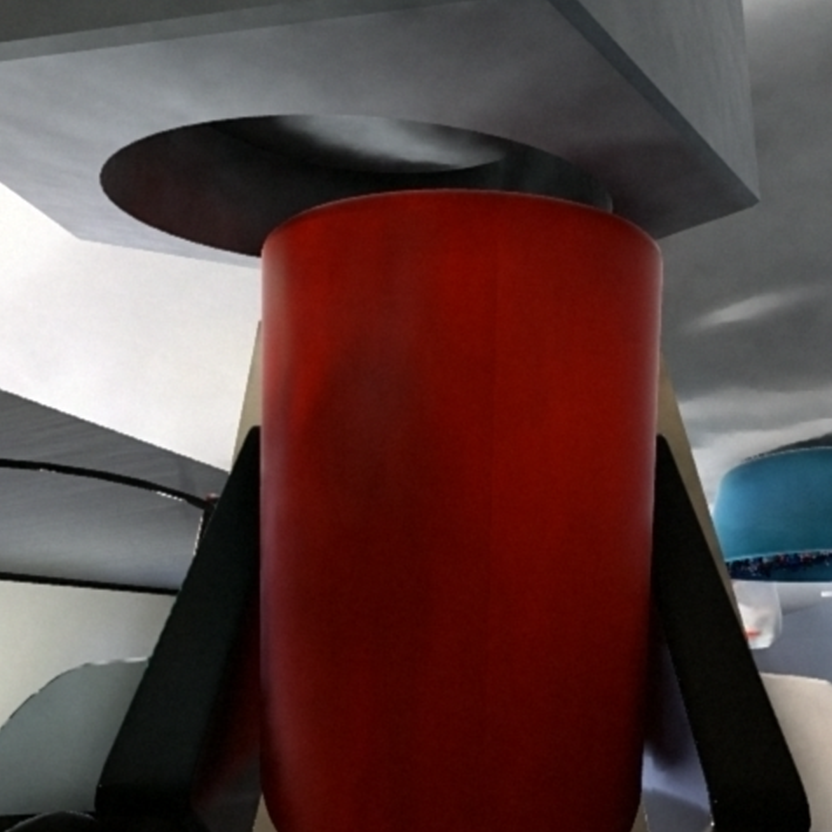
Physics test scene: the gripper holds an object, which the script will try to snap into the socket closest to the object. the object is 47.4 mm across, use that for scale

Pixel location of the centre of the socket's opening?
(372, 225)
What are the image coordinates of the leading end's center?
(460, 260)
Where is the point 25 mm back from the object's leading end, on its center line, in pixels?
(456, 467)
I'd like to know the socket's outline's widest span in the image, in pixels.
511
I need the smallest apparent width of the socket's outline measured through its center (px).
153
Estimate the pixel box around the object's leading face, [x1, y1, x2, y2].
[265, 182, 660, 299]
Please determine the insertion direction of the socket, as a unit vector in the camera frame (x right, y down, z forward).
[0.01, -0.99, 0.16]
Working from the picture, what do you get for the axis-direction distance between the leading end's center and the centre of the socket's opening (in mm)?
2.8
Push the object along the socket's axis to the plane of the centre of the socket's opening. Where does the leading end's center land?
(460, 239)
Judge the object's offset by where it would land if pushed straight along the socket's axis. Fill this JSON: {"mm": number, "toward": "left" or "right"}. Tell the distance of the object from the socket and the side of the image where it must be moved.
{"mm": 10.7, "toward": "left"}
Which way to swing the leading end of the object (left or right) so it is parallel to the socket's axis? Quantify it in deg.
1.2° left
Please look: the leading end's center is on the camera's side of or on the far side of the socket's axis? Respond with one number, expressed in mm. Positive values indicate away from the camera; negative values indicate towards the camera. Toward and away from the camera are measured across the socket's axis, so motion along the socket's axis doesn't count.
5.4
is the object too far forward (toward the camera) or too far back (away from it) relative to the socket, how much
too far back, 5.4 mm
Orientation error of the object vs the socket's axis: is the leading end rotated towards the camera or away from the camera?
away
